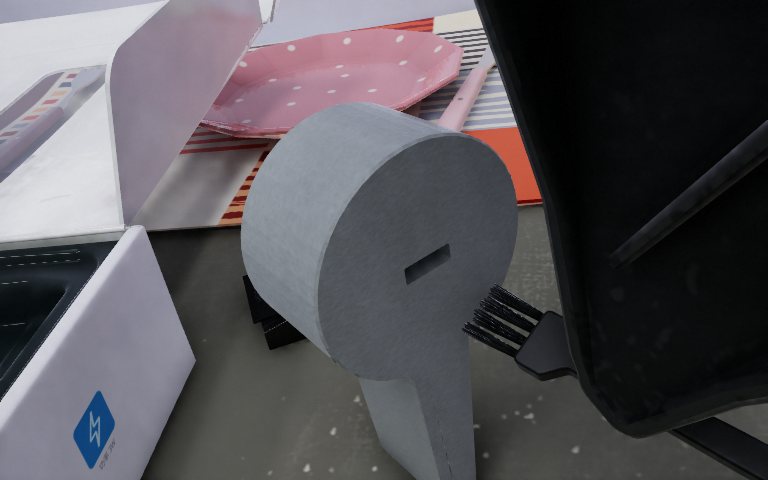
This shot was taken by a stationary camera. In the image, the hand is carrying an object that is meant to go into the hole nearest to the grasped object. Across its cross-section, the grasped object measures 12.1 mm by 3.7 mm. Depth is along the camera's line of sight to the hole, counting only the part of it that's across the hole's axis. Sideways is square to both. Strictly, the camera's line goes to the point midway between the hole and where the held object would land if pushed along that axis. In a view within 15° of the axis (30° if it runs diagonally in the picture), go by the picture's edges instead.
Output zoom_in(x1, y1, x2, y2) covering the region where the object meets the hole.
zoom_in(320, 160, 590, 430)
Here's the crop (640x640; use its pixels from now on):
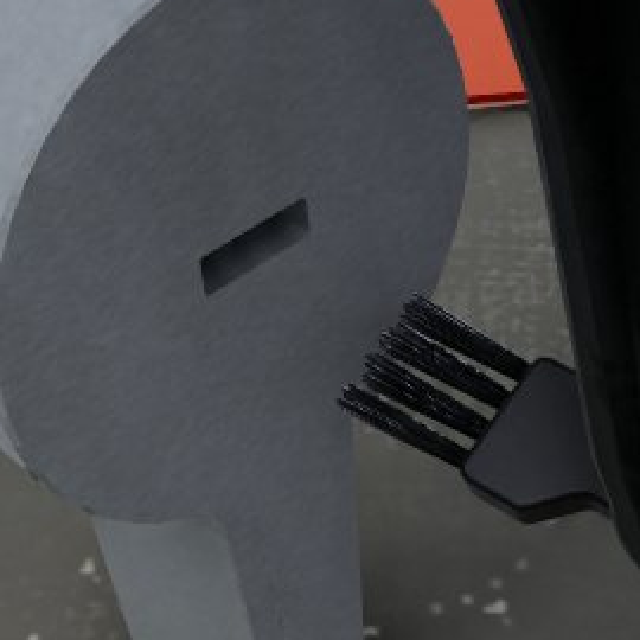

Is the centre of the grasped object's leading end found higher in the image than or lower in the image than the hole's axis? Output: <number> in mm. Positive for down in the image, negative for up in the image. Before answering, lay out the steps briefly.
Leading end at [373, 349], hole at [256, 246]
Gap along the axis ≈ 16.6 mm
Pushed straight in, it lands at [244, 272]
Its miss has a component of 29.0 px down in the image
Scale that way ≈ 10.97 px/mm
Offset = 29.0 / 10.97 = 2.6 mm
Final answer: 2.6

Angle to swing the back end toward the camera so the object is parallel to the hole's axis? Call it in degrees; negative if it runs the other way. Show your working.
If it were straight, the object would be seen about 54° from end-on
It's seen about 62° from end-on
Its back end leans 62 - 54 = 8° away from the camera, so its leading end points toward the camera
Final answer: 8

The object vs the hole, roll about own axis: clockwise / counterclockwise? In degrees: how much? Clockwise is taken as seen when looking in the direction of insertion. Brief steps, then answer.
Across its leading end, its midline runs from [331, 405] to [413, 294]
Matched to the hole, that would run from [326, 388] to [417, 312]
So it's rolled about 23° counterclockwise
Final answer: Counterclockwise, 23 deg
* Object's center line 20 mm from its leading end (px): [579, 463]
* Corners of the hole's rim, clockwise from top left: [198, 259], [305, 195], [310, 233], [205, 298]
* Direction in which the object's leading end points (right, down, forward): [-0.70, -0.37, 0.61]
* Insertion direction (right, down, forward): [-0.61, -0.35, 0.71]
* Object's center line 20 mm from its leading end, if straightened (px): [562, 462]
